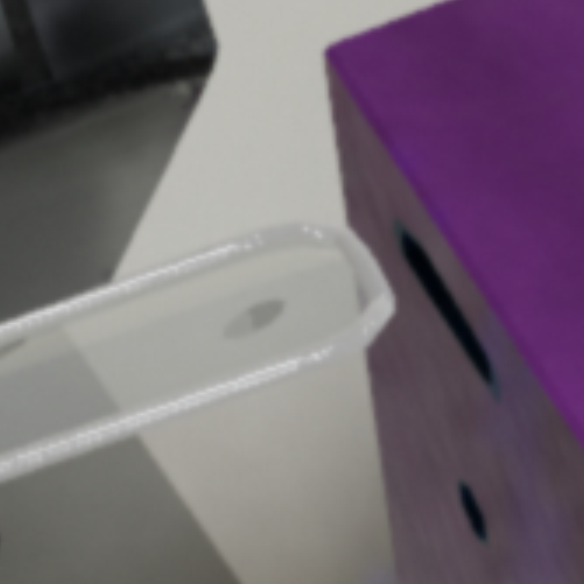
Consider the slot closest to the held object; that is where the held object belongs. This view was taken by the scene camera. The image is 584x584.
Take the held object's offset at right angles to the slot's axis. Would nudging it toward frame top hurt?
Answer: Yes
